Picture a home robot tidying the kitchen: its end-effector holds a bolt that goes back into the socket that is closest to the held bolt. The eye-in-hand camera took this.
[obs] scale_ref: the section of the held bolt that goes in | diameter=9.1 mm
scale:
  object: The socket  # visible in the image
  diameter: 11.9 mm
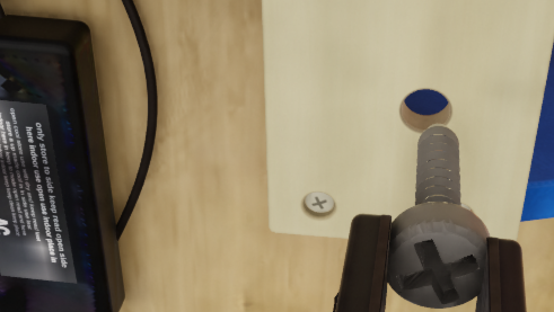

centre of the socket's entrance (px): (425, 111)
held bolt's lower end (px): (438, 134)

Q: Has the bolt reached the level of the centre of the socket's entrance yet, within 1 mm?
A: no
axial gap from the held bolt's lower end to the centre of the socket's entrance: 21 mm
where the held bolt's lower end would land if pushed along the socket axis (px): (439, 88)
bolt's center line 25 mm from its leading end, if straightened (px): (437, 200)
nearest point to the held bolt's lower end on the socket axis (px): (423, 157)

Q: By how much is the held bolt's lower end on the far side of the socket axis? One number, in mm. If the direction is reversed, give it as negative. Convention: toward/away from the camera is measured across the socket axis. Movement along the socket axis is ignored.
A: -7

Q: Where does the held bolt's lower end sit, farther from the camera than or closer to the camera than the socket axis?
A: closer

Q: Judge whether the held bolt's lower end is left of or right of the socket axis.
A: right

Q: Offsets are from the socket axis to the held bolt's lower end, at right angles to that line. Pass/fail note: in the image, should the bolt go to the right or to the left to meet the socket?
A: To the left

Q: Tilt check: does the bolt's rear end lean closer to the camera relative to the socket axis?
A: yes

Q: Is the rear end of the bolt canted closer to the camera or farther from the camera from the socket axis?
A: closer
